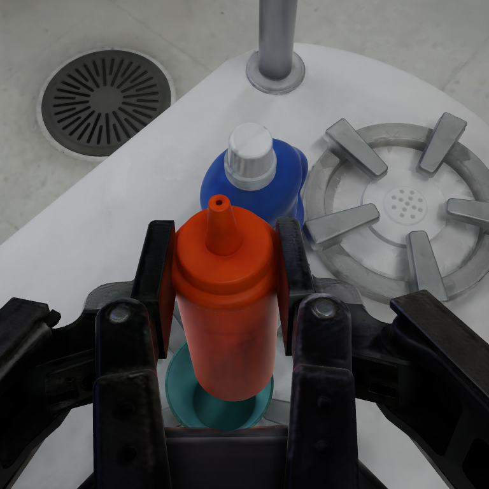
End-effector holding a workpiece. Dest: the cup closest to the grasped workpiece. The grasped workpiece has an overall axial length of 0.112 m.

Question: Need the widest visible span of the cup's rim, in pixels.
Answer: 106
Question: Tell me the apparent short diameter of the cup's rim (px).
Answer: 103
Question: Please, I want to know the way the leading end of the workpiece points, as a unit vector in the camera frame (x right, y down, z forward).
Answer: [0.02, 0.55, 0.83]
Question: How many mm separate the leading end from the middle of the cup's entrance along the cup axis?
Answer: Unclear when looking along the axis: probably 6 to 32 mm. A look from the side would settle it.
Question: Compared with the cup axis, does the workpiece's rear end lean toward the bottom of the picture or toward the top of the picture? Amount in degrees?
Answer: 11° up
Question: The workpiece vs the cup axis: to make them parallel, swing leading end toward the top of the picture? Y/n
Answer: yes
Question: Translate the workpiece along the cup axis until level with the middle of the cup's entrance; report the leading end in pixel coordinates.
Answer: (234, 366)
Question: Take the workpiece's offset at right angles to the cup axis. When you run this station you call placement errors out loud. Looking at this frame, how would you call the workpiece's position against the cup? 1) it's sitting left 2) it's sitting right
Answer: 2
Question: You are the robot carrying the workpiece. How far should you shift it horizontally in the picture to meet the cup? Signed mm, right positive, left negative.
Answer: -7 mm
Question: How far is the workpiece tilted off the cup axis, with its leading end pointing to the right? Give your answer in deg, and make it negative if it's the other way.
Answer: 1
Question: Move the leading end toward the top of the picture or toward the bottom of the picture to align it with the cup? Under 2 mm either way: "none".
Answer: down
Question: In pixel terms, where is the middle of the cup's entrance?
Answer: (219, 381)
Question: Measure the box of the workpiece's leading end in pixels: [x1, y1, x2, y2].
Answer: [193, 324, 274, 402]
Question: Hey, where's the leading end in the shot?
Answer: (234, 361)
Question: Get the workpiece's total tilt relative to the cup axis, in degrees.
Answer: 11
